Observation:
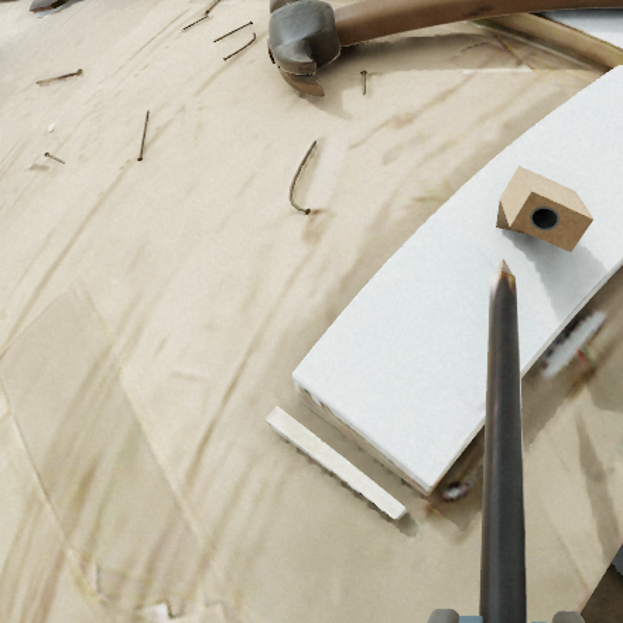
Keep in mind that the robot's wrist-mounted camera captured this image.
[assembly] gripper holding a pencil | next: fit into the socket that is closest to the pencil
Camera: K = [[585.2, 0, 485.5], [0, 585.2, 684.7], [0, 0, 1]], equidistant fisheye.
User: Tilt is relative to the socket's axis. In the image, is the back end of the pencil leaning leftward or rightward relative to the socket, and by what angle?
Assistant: Leftward, 6°
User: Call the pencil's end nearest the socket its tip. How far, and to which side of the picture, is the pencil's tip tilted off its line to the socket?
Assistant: 6° to the right
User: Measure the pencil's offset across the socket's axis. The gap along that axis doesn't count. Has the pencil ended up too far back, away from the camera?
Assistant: Yes
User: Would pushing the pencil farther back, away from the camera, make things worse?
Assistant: Yes
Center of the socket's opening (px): x=544, y=218
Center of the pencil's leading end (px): x=503, y=259
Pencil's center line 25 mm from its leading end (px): x=503, y=297
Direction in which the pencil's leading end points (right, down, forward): [0.02, -0.92, 0.39]
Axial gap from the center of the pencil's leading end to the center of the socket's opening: 1 mm
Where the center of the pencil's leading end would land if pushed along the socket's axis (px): x=502, y=258
